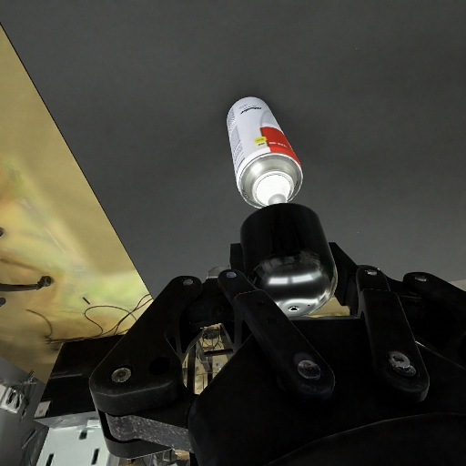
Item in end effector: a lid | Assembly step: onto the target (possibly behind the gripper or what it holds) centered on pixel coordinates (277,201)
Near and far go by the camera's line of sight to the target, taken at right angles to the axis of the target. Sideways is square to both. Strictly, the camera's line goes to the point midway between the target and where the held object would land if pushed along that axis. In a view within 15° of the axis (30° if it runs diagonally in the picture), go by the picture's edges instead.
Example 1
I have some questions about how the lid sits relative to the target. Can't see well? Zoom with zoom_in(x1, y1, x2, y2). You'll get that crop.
zoom_in(220, 160, 360, 300)
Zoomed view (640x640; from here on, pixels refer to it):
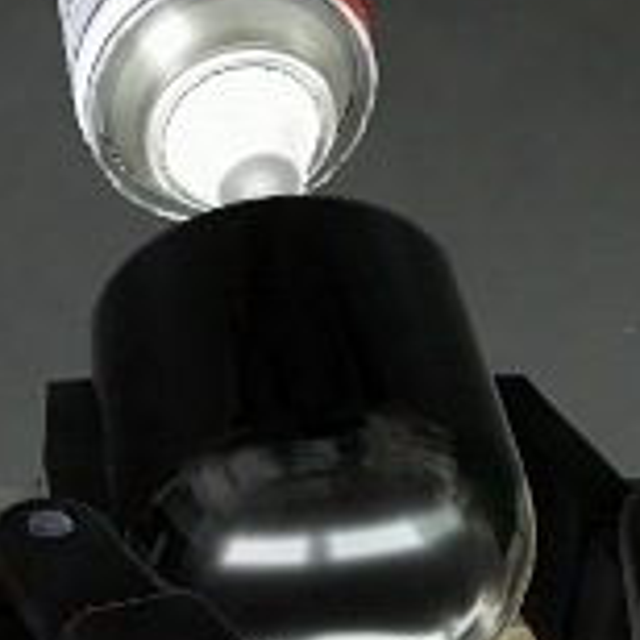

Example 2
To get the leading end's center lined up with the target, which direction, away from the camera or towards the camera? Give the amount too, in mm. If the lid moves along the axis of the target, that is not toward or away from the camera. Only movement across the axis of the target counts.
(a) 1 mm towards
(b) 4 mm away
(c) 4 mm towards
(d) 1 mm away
c

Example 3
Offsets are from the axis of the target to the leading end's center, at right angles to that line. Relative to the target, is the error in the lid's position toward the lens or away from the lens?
Away from the lens

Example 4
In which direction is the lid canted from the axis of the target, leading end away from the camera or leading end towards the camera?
Towards

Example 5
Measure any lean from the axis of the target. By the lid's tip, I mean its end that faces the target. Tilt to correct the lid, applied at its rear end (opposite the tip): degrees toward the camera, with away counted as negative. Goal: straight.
4°

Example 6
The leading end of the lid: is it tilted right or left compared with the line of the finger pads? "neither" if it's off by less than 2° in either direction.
neither

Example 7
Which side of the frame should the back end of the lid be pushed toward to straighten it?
Right

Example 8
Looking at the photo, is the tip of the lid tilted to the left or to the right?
To the right.
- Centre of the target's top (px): (259, 188)
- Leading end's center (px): (272, 334)
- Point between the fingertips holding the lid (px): (275, 431)
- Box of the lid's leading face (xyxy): [87, 192, 463, 447]
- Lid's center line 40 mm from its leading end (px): (318, 580)
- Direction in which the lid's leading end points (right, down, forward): [-0.02, -0.74, 0.68]
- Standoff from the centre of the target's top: 28 mm
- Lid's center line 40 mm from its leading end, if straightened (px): (343, 560)
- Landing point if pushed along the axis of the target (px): (235, 215)
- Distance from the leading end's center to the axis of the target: 6 mm
